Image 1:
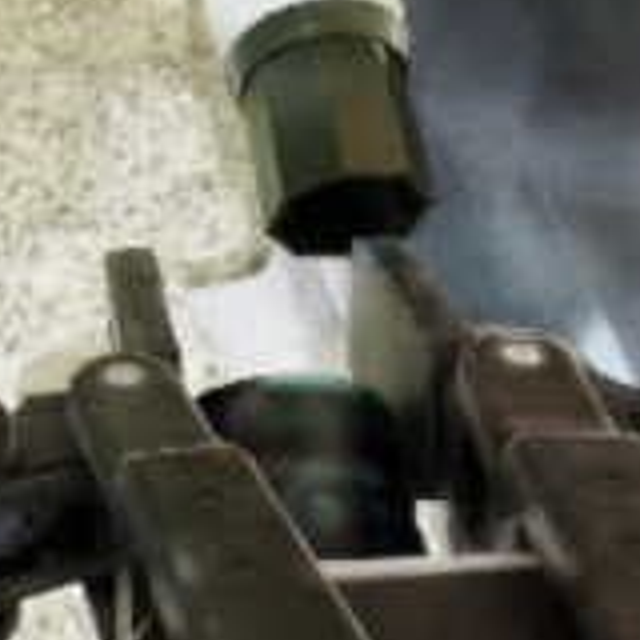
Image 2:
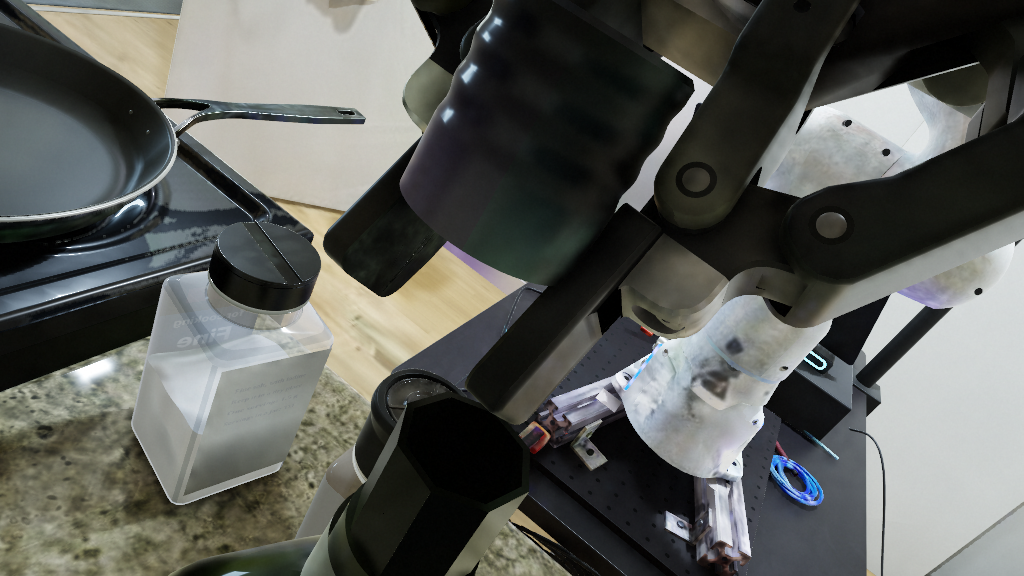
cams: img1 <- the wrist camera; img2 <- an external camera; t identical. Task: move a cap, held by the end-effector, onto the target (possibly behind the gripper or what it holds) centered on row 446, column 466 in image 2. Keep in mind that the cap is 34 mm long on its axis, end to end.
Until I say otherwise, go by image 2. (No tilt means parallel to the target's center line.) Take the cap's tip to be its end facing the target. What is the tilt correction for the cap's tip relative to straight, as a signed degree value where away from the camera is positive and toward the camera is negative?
+8°
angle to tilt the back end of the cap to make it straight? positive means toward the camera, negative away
+8°
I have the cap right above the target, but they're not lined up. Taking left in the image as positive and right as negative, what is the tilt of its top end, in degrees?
-2°
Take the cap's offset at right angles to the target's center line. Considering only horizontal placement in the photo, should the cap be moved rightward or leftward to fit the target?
It should be moved rightward.
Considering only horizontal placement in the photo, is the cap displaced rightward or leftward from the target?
It's displaced leftward.
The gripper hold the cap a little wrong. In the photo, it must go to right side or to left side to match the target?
Right side
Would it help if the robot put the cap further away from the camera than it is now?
No
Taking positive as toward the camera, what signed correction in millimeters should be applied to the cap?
+8.6 mm
